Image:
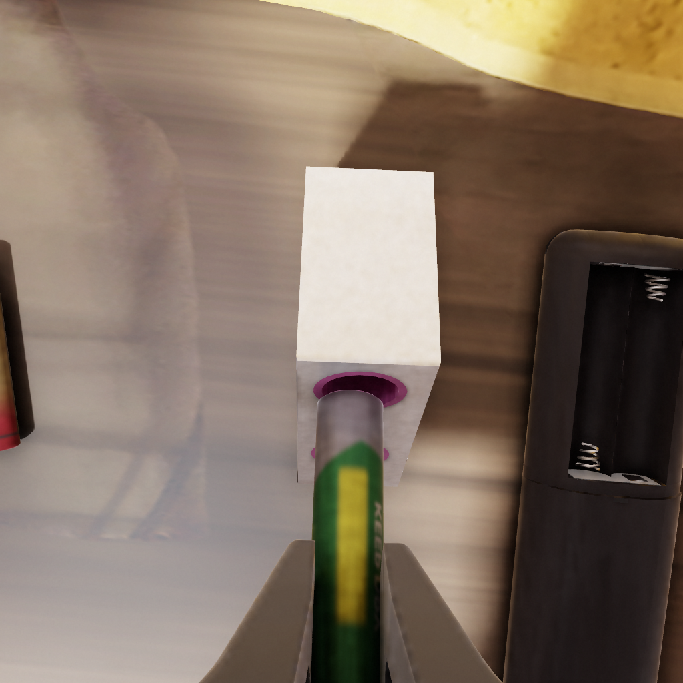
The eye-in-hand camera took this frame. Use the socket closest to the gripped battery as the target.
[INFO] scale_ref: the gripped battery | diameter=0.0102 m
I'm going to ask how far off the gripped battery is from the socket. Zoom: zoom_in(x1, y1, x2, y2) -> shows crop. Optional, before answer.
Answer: zoom_in(180, 320, 490, 630)
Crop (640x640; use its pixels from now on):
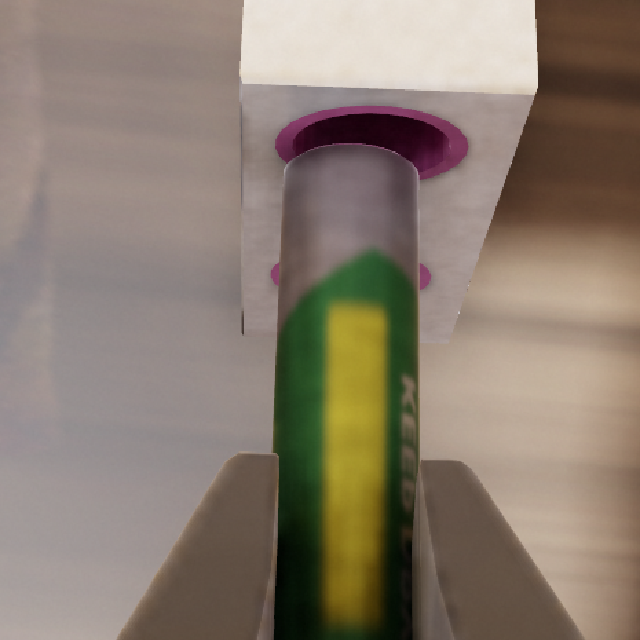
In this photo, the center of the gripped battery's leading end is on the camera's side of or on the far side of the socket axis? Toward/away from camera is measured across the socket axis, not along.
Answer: Far side
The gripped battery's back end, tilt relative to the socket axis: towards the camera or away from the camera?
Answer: Towards
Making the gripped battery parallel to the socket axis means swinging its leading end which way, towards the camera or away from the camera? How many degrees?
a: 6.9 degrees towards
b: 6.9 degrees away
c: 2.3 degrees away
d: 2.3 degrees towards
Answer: d
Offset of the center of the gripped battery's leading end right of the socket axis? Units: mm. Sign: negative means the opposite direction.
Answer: -1.5
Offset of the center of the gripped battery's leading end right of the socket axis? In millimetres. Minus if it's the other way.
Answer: -1.5
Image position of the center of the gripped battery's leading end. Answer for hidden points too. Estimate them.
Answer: [351, 168]
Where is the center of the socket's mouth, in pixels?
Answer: [371, 147]
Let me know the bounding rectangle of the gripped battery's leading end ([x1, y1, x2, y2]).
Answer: [283, 138, 418, 197]
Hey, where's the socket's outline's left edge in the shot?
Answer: [292, 146]
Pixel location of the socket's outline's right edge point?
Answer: [451, 148]
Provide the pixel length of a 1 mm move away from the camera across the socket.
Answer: 5.5
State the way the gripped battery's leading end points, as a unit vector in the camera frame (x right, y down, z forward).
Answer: [0.02, -0.87, 0.50]
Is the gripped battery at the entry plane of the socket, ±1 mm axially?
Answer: Yes
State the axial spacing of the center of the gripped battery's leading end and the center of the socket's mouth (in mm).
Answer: 0.8 mm
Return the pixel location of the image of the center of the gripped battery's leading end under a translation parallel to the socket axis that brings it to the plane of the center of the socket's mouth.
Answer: [351, 159]
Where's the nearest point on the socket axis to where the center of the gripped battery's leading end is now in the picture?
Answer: [371, 156]
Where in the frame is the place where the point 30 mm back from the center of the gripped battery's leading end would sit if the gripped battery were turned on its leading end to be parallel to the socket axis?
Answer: [344, 576]
